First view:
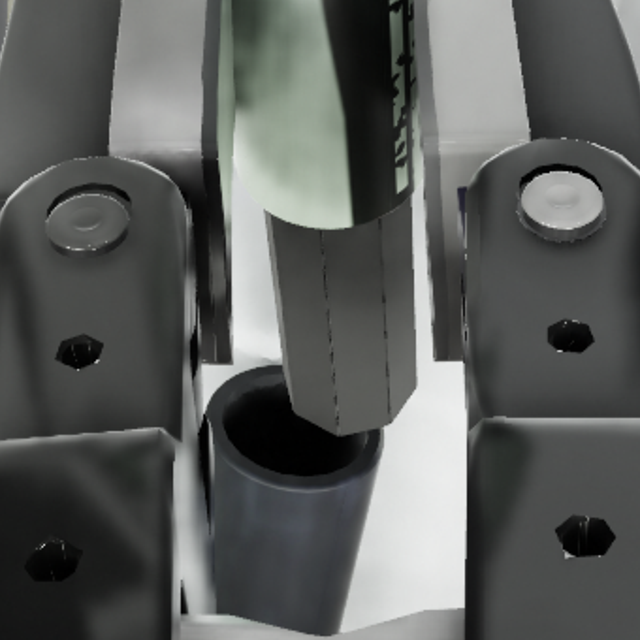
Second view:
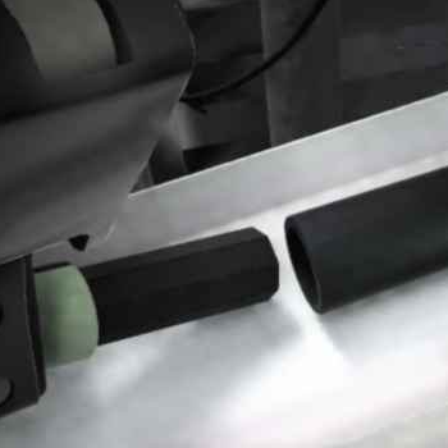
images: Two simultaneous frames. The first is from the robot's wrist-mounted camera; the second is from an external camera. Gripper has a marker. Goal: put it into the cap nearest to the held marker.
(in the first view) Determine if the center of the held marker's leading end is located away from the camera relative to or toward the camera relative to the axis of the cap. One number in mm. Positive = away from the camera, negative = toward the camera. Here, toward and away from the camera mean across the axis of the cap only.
1.1

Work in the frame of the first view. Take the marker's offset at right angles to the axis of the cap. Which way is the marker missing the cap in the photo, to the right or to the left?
It's missing it to the right.

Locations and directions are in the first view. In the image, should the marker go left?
Yes

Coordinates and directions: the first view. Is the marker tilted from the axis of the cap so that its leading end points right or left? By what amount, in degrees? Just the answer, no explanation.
Right, 9°

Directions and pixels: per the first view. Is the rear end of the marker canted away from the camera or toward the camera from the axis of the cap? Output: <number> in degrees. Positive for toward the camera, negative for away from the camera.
17

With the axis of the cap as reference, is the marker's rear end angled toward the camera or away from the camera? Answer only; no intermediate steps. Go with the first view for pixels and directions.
Toward

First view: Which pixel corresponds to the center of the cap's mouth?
(295,423)

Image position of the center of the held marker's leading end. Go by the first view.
(350,378)

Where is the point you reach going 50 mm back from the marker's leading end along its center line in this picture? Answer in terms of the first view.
(325,52)

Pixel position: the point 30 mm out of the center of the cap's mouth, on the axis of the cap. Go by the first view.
(337,193)

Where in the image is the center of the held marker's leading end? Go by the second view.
(260,263)

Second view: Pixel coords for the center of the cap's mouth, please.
(302,266)

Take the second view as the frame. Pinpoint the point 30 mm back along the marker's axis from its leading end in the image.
(111,301)

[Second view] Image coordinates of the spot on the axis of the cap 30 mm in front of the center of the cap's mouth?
(144,319)

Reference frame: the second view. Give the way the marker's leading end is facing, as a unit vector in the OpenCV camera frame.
[0.81, -0.20, 0.55]

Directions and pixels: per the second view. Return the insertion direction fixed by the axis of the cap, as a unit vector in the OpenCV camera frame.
[0.92, -0.31, 0.25]

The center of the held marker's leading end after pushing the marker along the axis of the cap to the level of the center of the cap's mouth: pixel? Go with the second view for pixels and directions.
(293,252)

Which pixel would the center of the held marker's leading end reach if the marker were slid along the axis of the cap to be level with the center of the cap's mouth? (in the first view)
(340,425)

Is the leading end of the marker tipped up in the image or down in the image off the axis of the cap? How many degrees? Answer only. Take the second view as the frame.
Down, 4°

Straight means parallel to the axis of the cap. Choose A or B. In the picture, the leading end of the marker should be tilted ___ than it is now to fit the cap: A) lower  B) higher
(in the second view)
B
